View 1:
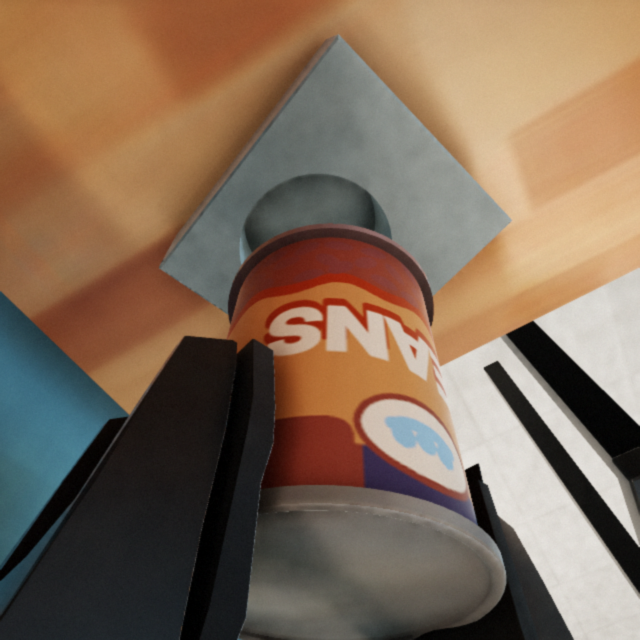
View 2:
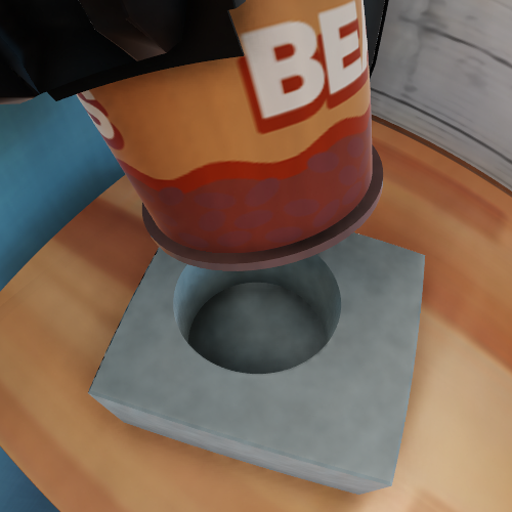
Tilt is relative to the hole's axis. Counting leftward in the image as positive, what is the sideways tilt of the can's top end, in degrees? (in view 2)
12°
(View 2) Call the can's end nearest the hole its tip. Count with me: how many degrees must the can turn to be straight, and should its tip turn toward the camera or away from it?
2 degrees, away from the camera.
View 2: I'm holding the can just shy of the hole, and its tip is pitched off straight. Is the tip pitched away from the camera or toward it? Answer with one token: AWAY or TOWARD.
TOWARD
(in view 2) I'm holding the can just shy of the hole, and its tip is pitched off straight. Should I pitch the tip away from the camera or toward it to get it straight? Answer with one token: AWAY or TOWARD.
AWAY
